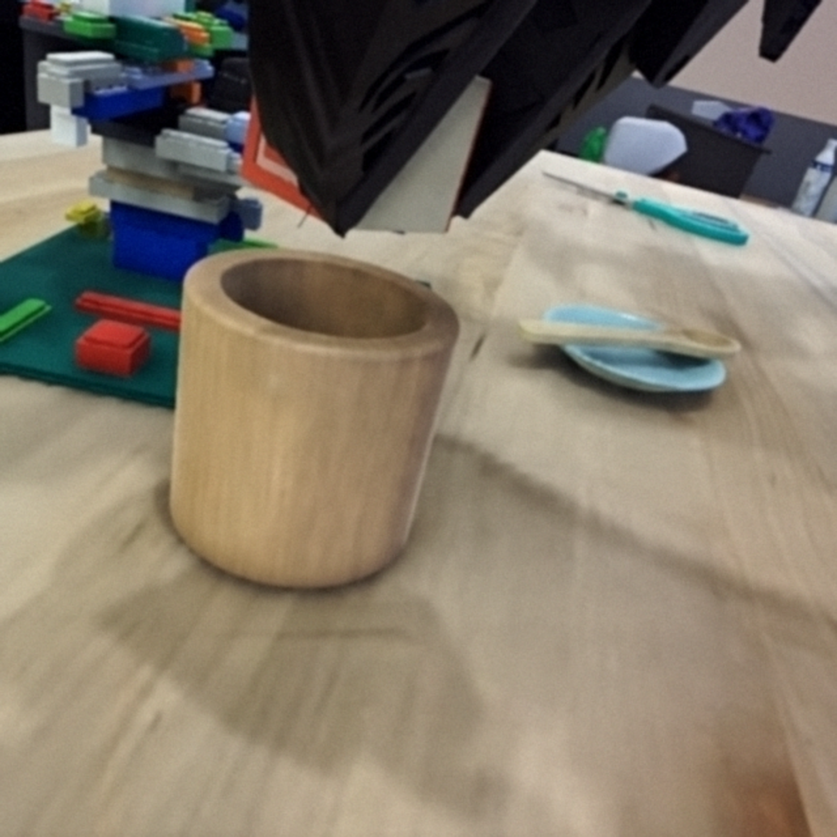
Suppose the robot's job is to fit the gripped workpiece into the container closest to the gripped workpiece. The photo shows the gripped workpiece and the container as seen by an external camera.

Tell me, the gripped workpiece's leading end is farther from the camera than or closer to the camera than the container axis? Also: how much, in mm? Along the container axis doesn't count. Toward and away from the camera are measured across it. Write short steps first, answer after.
Lower end at (346, 206), container at (328, 292)
Gap along the axis ≈ 19.6 mm
Pushed straight in, it lands at (330, 299)
Its miss has a component of 6.2 px closer to the camera
Scale that way ≈ 1.65 px/mm
Offset = 6.2 / 1.65 = 3.8 mm
Final answer: 3.8 mm closer
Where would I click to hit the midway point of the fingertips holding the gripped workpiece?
(358, 170)
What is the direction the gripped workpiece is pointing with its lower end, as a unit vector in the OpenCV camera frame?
[-0.28, 0.86, 0.43]
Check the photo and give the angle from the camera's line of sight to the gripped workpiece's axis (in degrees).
78
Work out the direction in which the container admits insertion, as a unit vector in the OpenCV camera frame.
[-0.21, 0.86, 0.47]
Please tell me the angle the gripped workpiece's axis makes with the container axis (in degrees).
4
